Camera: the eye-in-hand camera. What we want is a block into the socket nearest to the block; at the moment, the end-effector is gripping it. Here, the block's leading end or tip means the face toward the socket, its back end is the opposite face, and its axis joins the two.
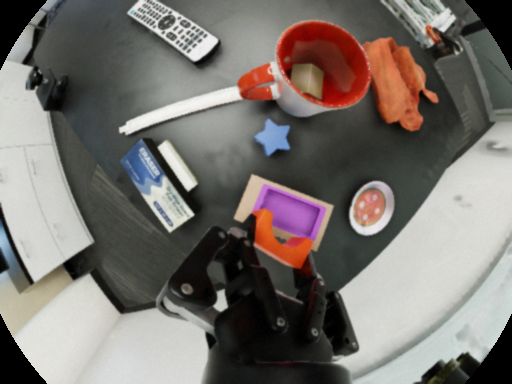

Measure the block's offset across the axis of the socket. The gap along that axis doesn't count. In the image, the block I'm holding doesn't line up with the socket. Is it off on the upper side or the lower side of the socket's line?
lower

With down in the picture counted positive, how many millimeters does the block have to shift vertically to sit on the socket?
-28 mm

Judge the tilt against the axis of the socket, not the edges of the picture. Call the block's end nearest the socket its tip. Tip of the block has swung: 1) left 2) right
1

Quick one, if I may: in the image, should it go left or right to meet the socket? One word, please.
right

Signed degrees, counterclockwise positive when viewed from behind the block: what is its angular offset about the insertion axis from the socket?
-10
